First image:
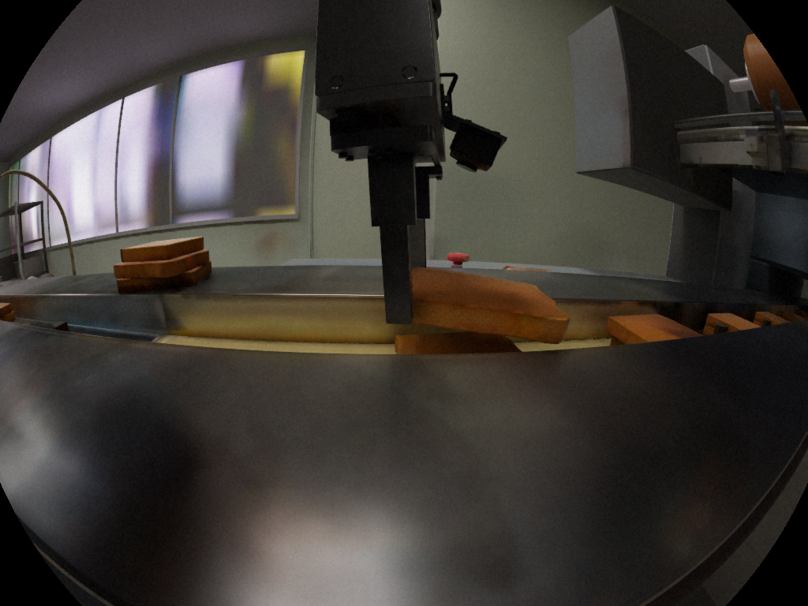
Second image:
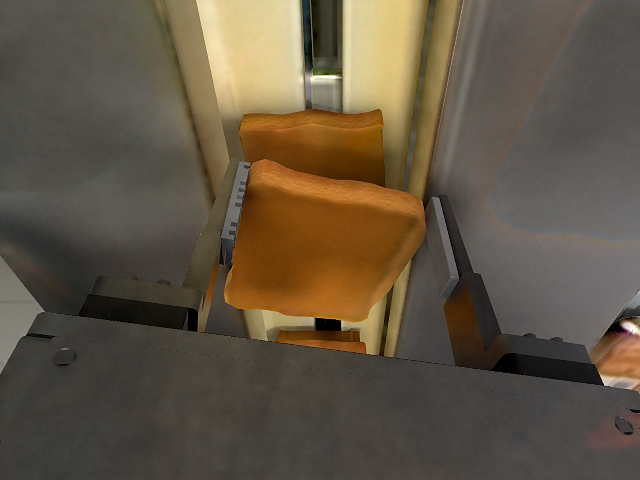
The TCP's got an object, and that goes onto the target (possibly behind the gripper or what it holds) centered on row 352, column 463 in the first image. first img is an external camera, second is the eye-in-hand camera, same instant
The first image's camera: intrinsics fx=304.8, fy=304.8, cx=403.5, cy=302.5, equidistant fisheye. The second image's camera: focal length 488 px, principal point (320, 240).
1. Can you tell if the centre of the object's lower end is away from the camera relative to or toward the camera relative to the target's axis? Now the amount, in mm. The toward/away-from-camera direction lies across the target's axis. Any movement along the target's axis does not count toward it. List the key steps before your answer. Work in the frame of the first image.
The first image: leading end at (476, 309), target at (463, 352)
The second image: leading end at (317, 245), target at (318, 195)
Let g be the gap along the axis, d the offset away from the first image's camera, and s the offset to the right in the first image
s ≈ 4.7 mm
In the first image it looks 26.0 mm out along the axis: 0.9 g + 0.44 d - 0.01 s = 26.0
In the second image it looks 0.0 mm across the axis (right is positive): 0.97 d - 0.26 s = 0.0
Solving: g = 28.3 mm, d = 1.3 mm
Answer: away, 1.3 mm
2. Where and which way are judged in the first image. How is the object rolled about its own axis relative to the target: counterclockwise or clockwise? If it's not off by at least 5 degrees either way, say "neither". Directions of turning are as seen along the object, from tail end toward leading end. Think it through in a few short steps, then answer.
Across its leading end, its midline runs from (400, 298) to (550, 320)
Matched to the target, that would run from (398, 305) to (541, 312)
So it's rolled about 18° clockwise
Answer: clockwise
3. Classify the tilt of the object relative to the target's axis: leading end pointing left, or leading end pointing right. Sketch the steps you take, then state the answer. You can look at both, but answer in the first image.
Leading end at (476, 309)
10 mm back along its center line: (479, 293)
If it were straight, that would be at (478, 293)
The difference has a component of 1.1 px right
At about 1.71 px/mm, that's 1.1 / 1.71 = 0.6 mm
Its tail end leans asin(0.6 / 10) = 3° that way, so its leading end points left
Answer: left
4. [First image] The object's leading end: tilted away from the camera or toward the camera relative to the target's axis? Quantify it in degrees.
0 degrees
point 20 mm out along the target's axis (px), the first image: (467, 322)
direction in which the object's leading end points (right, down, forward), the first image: [-0.09, 0.94, 0.32]
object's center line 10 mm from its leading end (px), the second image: (315, 262)
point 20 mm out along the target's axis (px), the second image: (317, 224)
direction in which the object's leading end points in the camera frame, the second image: [0.05, -0.78, 0.63]
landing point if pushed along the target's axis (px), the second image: (318, 202)
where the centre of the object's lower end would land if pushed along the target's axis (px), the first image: (471, 352)
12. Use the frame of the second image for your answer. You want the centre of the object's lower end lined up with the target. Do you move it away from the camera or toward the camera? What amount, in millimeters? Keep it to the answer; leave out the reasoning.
toward, 4.9 mm
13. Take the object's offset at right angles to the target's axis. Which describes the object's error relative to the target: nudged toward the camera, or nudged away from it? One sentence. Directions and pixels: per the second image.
It's nudged away from the camera.
